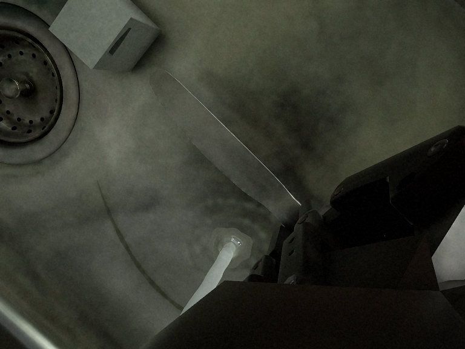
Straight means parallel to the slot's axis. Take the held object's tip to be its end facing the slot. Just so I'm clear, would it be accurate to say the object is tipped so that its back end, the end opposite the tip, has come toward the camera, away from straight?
Yes
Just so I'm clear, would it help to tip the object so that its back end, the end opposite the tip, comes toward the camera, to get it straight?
No
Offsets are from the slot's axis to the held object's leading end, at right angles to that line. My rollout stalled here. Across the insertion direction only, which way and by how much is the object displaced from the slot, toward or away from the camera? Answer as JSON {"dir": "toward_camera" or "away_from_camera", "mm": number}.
{"dir": "toward_camera", "mm": 2.3}
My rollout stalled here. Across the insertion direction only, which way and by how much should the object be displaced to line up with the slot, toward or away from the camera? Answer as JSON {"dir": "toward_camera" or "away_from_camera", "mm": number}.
{"dir": "away_from_camera", "mm": 2.3}
